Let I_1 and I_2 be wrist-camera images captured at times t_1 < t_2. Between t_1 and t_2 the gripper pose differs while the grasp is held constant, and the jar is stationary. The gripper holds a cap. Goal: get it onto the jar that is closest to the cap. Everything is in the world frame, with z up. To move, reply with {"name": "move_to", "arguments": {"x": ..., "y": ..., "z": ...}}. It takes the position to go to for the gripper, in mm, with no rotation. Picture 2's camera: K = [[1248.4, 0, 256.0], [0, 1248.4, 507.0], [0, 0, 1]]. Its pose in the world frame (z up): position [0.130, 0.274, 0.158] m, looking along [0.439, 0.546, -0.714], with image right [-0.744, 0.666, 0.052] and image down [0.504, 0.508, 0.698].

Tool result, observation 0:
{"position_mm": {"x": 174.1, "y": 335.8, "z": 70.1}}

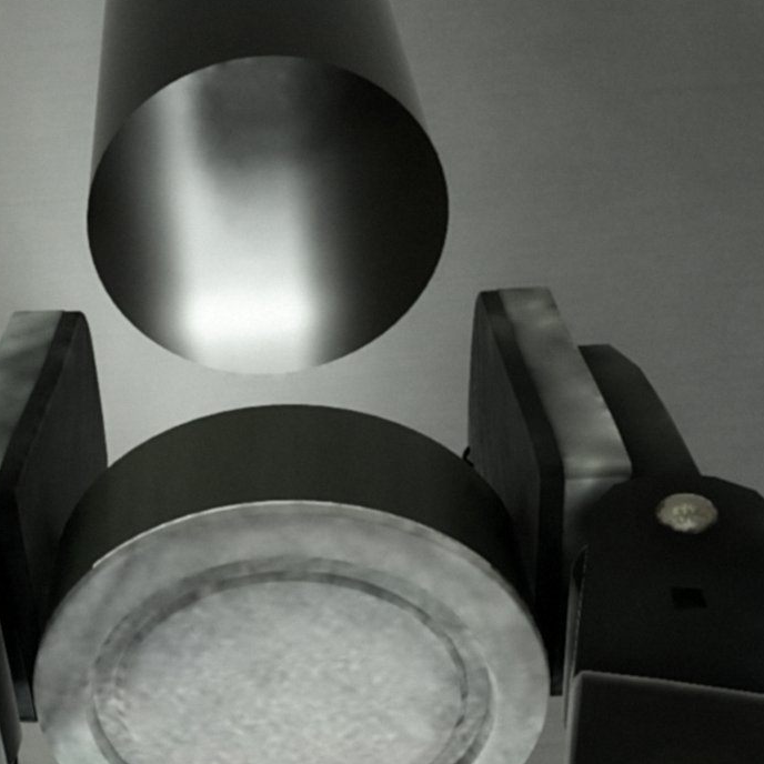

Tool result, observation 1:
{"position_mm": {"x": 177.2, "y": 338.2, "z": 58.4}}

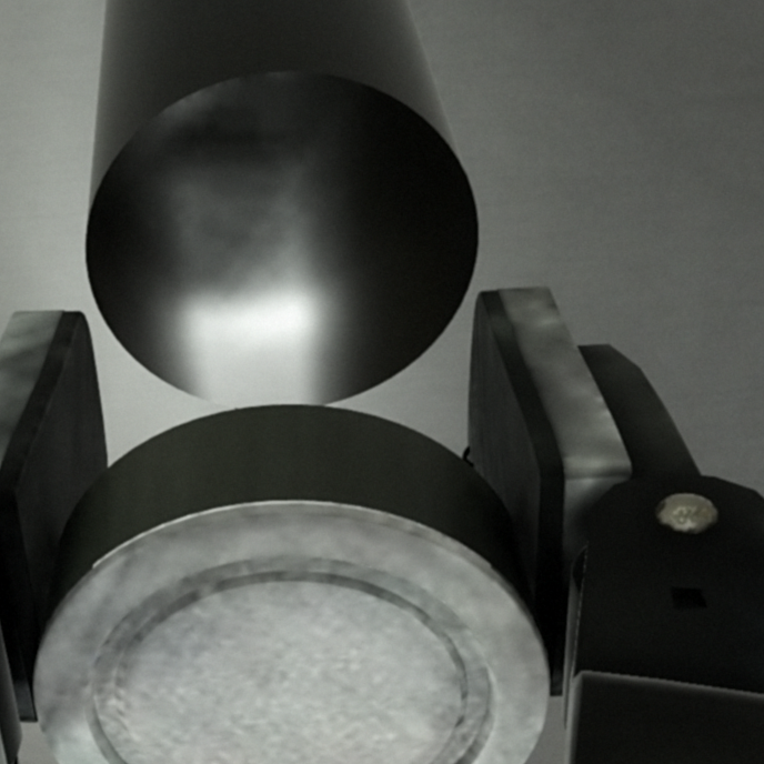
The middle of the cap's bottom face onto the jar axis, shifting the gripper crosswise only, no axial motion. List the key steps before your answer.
Now at {"x": 177.2, "y": 338.2, "z": 58.4}
Move by {"x": -7.7, "y": -5.8, "z": 0.0}
x: 177.2 - 7.7 = 169.5
y: 338.2 - 5.8 = 332.4
z: 58.4 + 0.0 = 58.4
=> {"name": "move_to", "arguments": {"x": 169.5, "y": 332.4, "z": 58.4}}

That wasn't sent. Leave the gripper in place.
{"name": "move_to", "arguments": {"x": 177.2, "y": 338.2, "z": 58.4}}

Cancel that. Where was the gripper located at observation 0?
{"x": 174.1, "y": 335.8, "z": 70.1}
